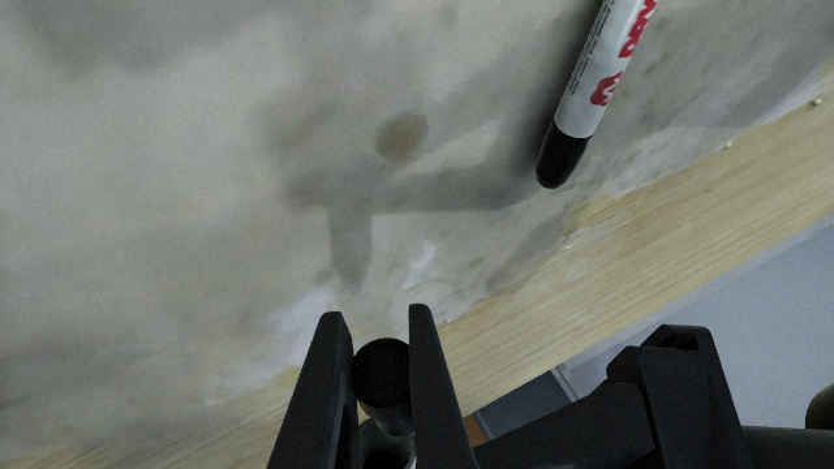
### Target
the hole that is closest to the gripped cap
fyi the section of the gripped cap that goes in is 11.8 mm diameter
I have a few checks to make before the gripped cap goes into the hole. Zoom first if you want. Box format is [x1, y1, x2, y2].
[310, 289, 490, 469]
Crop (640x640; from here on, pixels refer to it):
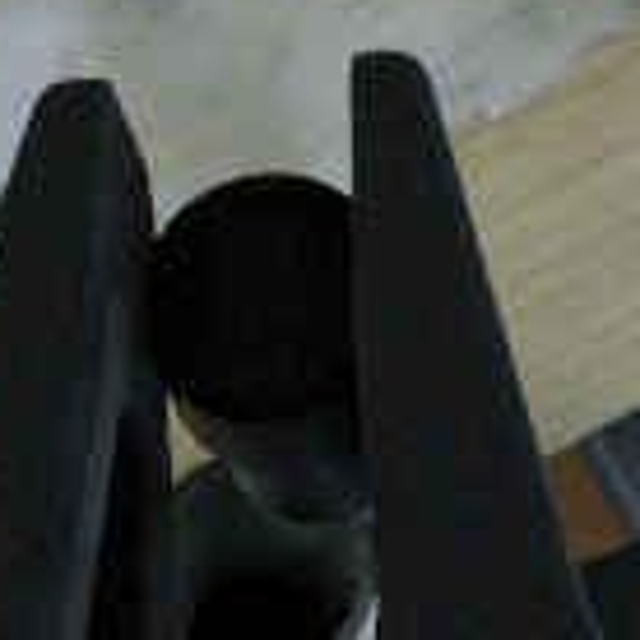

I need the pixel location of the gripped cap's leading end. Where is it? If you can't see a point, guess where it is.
(324, 428)

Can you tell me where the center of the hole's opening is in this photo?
(257, 564)

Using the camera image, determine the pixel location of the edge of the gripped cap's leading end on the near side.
(326, 528)

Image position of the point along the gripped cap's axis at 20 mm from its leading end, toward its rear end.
(275, 315)

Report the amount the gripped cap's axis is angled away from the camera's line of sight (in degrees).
18 degrees

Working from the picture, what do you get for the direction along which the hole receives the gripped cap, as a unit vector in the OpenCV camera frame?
[-0.03, 0.58, 0.81]

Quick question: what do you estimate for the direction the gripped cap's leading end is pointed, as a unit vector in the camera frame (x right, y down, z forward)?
[0.11, 0.51, 0.85]

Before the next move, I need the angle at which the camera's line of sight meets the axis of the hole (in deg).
18 degrees

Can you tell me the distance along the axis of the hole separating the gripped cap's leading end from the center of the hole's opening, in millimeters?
1 mm

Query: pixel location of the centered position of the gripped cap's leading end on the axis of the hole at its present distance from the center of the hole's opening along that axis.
(257, 558)

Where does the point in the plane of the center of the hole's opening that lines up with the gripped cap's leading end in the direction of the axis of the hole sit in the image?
(323, 435)

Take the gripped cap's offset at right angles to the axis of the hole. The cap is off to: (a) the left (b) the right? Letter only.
b

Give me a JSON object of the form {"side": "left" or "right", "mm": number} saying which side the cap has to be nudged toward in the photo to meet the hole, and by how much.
{"side": "left", "mm": 4}

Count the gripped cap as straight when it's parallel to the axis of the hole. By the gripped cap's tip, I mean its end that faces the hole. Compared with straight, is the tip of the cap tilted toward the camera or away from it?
The tip is tilted 4° away from the camera.

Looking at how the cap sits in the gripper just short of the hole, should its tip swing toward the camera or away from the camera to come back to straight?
Its tip should swing 4° toward the camera.

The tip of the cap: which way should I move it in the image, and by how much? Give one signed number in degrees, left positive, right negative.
8°

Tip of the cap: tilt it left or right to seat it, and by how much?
Left by 8°

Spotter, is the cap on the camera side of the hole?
No

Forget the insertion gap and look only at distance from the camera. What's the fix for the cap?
Move it toward the camera.
